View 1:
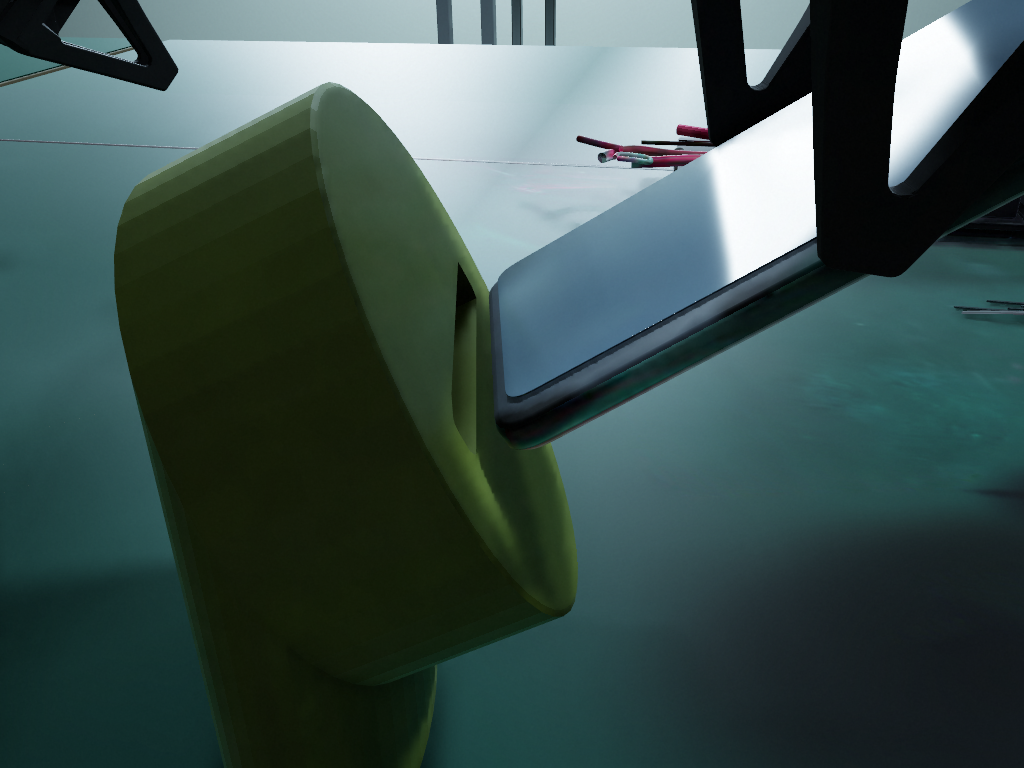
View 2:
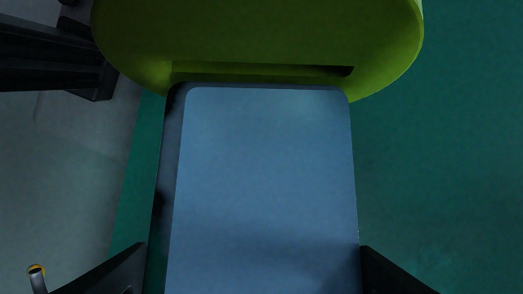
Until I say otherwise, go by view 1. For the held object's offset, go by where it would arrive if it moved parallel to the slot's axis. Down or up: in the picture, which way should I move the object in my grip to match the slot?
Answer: up

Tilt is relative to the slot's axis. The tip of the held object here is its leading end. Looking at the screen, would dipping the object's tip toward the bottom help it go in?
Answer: No

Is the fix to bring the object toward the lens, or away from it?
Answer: Toward the lens, 2.9 mm.

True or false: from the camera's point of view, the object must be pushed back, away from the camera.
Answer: False

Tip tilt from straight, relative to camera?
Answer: 2° away from the camera.

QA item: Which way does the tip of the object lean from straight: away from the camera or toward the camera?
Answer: The tip leans 2° away from the camera.

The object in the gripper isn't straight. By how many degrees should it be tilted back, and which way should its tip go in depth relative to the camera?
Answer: 2°, tip toward the camera
